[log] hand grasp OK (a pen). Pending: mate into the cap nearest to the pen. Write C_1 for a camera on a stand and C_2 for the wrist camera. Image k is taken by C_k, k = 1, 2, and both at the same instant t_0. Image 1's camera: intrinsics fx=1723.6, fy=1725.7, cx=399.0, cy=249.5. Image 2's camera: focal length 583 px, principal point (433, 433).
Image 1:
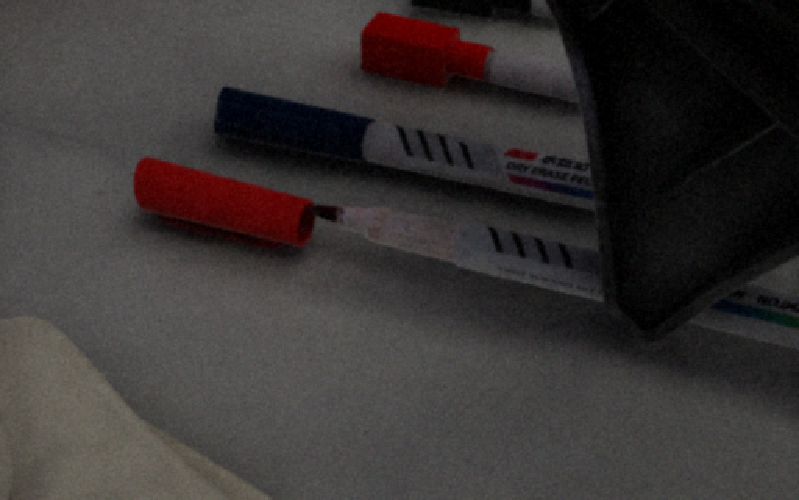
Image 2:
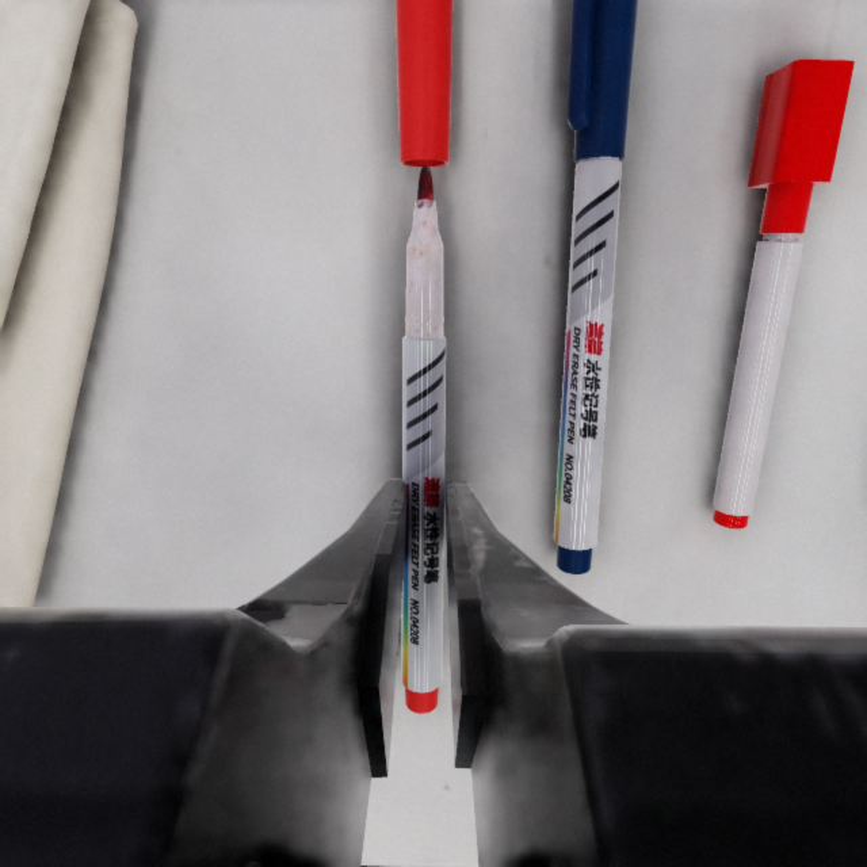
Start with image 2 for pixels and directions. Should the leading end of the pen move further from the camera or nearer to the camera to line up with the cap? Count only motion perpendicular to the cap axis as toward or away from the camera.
further
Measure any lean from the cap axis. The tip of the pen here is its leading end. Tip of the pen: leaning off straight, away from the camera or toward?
Away
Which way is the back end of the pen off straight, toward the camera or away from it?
Toward the camera, by 2°.
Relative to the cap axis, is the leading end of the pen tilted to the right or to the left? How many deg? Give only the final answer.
right, 1 degree
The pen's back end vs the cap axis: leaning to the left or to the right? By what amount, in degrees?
left, 1 degree
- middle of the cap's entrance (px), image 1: (306, 223)
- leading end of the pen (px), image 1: (311, 208)
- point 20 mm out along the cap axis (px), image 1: (388, 244)
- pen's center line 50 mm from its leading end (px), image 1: (521, 257)
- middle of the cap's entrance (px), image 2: (424, 163)
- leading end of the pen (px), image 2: (425, 166)
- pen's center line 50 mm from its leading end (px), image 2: (423, 395)
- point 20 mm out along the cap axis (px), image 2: (424, 258)
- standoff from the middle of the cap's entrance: 1.2 mm
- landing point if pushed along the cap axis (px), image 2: (425, 160)
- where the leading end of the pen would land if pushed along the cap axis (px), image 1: (306, 207)
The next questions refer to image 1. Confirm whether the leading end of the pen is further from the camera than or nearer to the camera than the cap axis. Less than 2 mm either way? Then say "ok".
nearer
